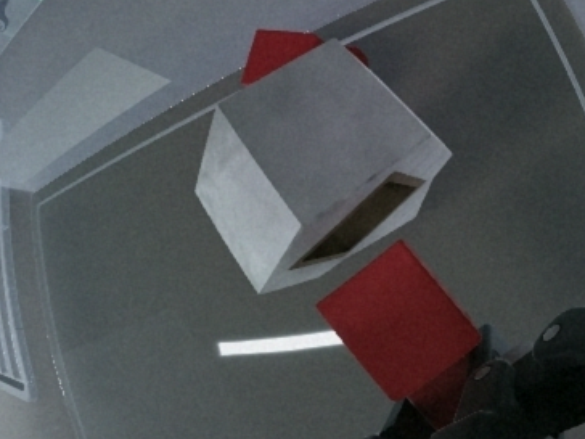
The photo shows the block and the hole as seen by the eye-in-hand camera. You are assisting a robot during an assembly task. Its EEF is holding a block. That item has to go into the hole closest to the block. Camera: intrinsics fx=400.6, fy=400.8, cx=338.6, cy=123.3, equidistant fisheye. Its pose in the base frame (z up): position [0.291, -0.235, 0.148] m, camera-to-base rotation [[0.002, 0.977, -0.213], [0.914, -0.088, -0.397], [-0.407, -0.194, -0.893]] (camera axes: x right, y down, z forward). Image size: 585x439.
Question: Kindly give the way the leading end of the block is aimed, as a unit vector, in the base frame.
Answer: [-0.77, -0.63, 0.05]

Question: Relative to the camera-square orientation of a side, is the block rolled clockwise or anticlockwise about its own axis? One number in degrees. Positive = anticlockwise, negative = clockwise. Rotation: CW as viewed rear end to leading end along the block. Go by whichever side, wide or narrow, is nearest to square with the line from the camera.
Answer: 9

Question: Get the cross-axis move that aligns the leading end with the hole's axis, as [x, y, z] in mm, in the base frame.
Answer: [-6.6, 7.6, -0.6]

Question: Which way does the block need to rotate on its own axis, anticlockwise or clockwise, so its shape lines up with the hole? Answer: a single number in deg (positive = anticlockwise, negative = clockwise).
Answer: 12

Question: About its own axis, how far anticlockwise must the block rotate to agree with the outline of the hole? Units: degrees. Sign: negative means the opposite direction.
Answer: 12

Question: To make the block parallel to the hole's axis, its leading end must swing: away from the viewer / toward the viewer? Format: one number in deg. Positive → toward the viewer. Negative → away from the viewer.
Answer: -3

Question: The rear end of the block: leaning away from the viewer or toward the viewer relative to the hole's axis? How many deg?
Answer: away, 3°

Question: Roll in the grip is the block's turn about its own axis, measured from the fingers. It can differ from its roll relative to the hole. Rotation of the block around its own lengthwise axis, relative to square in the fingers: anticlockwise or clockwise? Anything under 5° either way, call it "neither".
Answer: clockwise

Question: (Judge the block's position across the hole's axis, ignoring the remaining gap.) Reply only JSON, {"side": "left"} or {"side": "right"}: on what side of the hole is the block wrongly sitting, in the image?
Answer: {"side": "left"}

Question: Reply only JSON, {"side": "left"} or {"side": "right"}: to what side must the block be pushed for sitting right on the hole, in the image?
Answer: {"side": "right"}

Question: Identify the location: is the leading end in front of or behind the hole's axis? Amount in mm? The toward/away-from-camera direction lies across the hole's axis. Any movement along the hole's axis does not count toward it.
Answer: Unclear from this view: somewhere between 3.0 mm in front and 8.0 mm behind. A closer look or another angle would help.

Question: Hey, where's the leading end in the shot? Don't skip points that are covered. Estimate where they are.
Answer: x=365, y=270

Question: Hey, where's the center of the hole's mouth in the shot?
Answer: x=364, y=222

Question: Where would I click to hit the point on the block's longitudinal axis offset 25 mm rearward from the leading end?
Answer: x=413, y=330

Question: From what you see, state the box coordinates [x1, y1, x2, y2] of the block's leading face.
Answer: [313, 238, 406, 306]

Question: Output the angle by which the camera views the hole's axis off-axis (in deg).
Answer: 78°

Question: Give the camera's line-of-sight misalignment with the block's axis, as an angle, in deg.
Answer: 87°

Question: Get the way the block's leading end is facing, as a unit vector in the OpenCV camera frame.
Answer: [-0.60, -0.71, 0.37]

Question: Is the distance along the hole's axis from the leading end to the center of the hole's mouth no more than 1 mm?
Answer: no

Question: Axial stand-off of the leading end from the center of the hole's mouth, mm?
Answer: 12.1 mm

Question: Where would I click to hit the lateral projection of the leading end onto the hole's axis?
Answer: x=388, y=251

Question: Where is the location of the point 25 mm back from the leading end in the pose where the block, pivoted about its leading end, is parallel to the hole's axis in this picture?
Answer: x=414, y=330
